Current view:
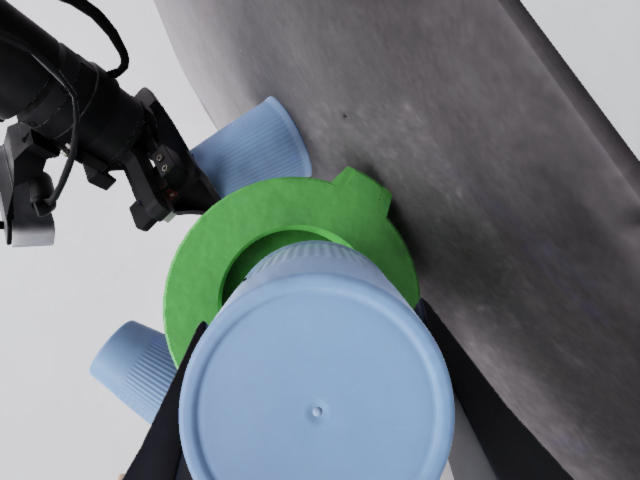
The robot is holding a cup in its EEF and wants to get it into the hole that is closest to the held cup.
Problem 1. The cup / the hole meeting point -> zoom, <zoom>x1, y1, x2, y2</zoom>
<zoom>160, 130, 510, 480</zoom>
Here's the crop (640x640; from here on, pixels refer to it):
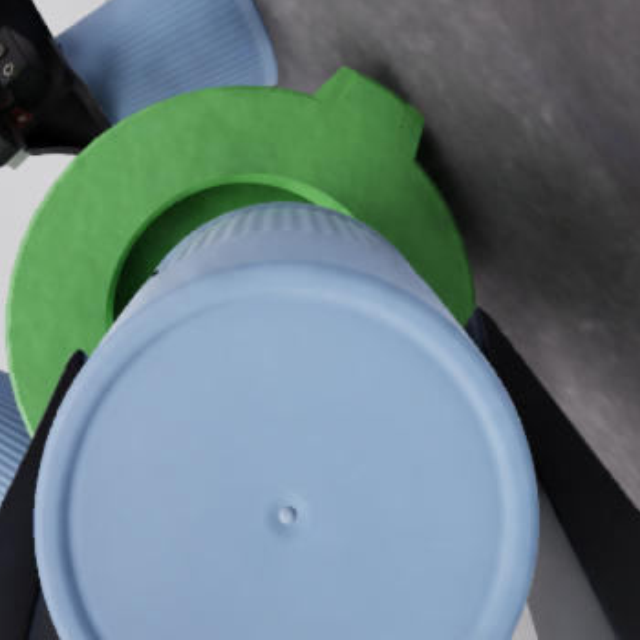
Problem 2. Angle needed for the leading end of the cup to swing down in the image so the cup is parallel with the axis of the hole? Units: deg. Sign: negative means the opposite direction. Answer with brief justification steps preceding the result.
Leading end at (284, 358)
50 mm back along its center line: (286, 400)
If it were straight, that would be at (324, 394)
The difference has a component of 5.6 px down in the image
At about 5.31 px/mm, that's 5.6 / 5.31 = 1.1 mm
Its tail end leans asin(1.1 / 50) = 1° that way, so its leading end points up in the image
Answer: 1
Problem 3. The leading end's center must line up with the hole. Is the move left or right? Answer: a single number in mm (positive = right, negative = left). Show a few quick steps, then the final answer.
Leading end at (284, 358), hole at (254, 317)
Gap along the axis ≈ 28.6 mm
Pushed straight in, it lands at (270, 345)
Its miss has a component of 16.0 px right
Scale that way ≈ 3.26 px/mm
Offset = 16.0 / 3.26 = 4.9 mm
Answer: -4.9
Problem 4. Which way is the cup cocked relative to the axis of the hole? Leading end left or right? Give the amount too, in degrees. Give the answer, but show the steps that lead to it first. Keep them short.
Leading end at (284, 358)
50 mm back along its center line: (286, 400)
If it were straight, that would be at (324, 394)
The difference has a component of 37.9 px left
At about 5.12 px/mm, that's 37.9 / 5.12 = 7.4 mm
Its tail end leans asin(7.4 / 50) = 9° that way, so its leading end points right
Answer: right, 9°
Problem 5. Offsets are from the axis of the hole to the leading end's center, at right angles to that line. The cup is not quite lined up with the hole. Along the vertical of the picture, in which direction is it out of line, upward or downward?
Downward
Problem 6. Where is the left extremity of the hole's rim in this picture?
(105, 319)
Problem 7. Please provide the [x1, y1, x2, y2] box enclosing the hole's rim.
[105, 173, 393, 466]
